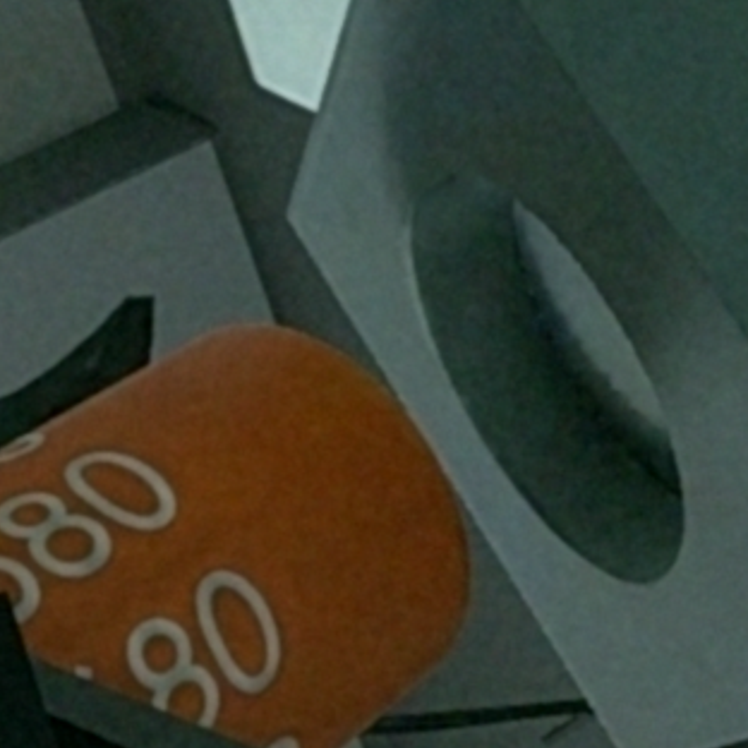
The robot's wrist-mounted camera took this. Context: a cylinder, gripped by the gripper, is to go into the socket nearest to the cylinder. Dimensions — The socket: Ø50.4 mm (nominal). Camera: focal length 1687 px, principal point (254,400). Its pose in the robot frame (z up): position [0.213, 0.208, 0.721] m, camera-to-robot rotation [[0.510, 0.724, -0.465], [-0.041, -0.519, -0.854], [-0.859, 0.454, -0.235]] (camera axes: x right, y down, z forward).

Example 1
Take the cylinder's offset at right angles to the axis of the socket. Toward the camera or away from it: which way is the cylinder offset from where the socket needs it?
Away

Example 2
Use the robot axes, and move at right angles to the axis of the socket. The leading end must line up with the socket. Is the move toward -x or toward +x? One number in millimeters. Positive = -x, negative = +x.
-4.4

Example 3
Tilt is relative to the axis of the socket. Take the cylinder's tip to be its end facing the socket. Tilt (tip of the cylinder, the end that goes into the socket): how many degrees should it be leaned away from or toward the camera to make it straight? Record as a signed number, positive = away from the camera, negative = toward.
-26°

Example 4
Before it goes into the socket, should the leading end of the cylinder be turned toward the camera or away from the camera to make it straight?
toward

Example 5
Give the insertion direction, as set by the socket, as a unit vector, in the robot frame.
[0.00, 0.00, -1.00]

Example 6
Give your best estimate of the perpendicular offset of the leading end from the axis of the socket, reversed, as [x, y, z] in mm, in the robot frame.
[4.4, 9.8, 0.0]

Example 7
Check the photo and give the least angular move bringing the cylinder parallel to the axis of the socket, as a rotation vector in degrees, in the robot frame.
[22, -16, 0]
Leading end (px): (307,507)
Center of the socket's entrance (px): (536,381)
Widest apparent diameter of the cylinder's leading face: 404 px
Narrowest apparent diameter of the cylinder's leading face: 257 px
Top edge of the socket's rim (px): (425,184)
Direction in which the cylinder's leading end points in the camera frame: [0.65, -0.40, 0.64]
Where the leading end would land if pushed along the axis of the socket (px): (506,398)
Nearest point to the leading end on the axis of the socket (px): (327,496)
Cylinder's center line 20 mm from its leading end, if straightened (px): (155,591)
